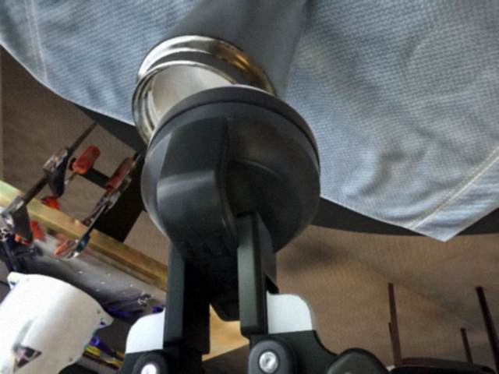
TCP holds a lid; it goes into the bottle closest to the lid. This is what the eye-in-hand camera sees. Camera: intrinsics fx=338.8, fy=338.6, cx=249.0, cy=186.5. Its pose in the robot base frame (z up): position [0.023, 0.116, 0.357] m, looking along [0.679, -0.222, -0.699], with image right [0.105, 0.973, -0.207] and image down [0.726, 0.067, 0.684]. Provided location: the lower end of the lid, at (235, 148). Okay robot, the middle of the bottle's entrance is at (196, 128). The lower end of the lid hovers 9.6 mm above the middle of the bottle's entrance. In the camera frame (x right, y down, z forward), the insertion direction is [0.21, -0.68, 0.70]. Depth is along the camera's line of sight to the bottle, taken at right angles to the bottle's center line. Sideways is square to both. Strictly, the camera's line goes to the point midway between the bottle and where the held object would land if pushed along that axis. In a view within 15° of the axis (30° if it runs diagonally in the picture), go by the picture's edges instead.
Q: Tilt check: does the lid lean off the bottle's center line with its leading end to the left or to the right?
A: left

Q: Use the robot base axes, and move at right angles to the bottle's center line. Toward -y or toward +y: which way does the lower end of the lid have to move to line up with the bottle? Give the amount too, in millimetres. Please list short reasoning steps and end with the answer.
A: Move to the right ≈ -23.1 mm, along [0.50, 0.86, 0.00]
Move away from the viewer ≈ 7.9 mm, along [0.86, -0.50, 0.00]
y: -23.1 × 0.86 + 7.9 × -0.5 = -23.8 mm
Final answer: 23.8 mm -y

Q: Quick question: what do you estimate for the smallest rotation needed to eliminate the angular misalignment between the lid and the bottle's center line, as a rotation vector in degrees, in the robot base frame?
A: [11, 6, 0]

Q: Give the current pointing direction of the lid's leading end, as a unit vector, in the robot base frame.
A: [0.11, -0.20, -0.97]

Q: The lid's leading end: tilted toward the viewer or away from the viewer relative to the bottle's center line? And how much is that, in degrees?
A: 11° away

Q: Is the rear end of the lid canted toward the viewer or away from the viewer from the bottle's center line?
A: toward

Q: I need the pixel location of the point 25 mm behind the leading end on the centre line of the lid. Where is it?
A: (233, 176)

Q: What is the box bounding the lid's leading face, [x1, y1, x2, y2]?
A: [169, 84, 302, 198]

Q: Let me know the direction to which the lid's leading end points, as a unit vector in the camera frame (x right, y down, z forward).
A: [0.02, -0.60, 0.80]

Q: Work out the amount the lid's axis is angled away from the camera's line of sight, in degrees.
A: 31

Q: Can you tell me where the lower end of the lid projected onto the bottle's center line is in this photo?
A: (190, 138)

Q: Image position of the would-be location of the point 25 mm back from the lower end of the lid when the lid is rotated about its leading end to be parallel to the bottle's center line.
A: (223, 180)

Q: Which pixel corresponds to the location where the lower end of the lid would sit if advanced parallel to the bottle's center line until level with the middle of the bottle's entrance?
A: (240, 137)

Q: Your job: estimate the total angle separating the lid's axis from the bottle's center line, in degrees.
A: 13
